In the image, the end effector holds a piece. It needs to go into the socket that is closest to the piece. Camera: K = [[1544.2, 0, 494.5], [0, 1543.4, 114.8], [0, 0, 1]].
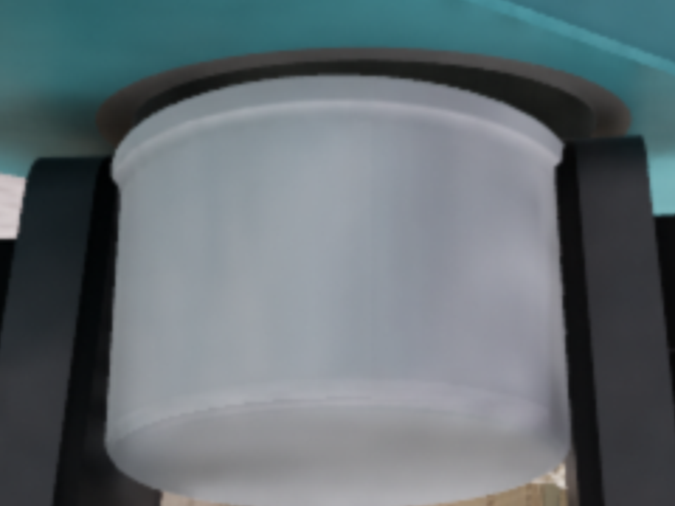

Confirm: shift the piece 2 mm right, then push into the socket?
No. Tilt the piece's tail end 10 degrees away from the camera, pivoting on its leading end. Then make that move, and guide it straight in.
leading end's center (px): (345, 177)
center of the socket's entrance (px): (367, 131)
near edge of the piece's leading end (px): (344, 72)
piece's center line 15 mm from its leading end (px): (343, 372)
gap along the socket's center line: 4 mm
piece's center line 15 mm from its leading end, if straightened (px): (344, 379)
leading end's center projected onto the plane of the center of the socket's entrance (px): (345, 130)
